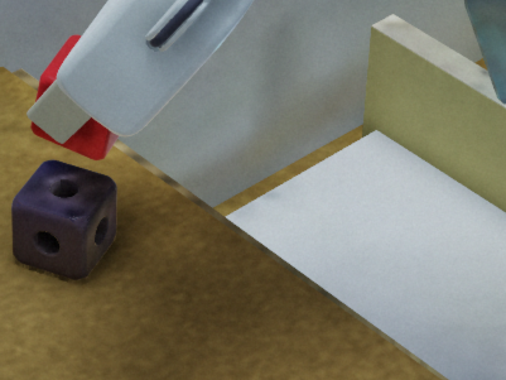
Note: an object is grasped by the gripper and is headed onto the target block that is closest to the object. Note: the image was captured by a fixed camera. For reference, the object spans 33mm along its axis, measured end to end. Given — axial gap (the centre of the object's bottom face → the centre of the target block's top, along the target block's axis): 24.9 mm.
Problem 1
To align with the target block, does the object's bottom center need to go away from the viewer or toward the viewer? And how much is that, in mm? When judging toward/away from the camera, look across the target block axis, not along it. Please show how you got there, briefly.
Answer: Bottom at [80, 126], target block at [64, 188]
Gap along the axis ≈ 24.9 mm
Pushed straight on, it lands at [80, 173]
Its miss has a component of 14.1 px away from the viewer
Scale that way ≈ 1.52 px/mm
Offset = 14.1 / 1.52 = 9.3 mm
=> Toward, 9.3 mm

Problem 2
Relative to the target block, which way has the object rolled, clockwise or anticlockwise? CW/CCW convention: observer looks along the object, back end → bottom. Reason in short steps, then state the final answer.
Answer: Across its bottom, its midline runs from [44, 111] to [116, 142]
Matched to the target block, that would run from [45, 110] to [115, 143]
So it's rolled about 2° anticlockwise
=> Anticlockwise

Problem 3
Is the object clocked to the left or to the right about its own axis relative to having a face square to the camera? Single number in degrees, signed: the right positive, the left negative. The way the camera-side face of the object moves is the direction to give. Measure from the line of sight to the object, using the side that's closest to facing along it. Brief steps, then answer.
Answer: Across its bottom, its midline runs from [44, 111] to [116, 142]
Square to the camera, that would run from [41, 118] to [119, 135]
So it's rolled about 16° to the left
=> -16

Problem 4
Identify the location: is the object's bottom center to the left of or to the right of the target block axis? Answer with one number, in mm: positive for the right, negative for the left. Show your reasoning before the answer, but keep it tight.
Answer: Bottom at [80, 126], target block at [64, 188]
Gap along the axis ≈ 24.9 mm
Pushed straight on, it lands at [80, 173]
Its miss has a component of 16.1 px to the right
Scale that way ≈ 2.41 px/mm
Offset = 16.1 / 2.41 = 6.7 mm
=> 6.7

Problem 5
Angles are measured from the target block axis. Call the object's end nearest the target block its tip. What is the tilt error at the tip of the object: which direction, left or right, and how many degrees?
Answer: Left, 9°

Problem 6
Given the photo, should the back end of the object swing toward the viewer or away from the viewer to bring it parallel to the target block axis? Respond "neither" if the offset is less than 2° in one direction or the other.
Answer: Away

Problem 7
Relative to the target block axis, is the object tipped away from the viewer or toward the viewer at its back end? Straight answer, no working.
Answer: Toward
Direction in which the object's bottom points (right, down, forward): [-0.22, 0.70, 0.68]
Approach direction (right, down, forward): [-0.06, 0.77, 0.63]
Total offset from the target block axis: 11.5 mm
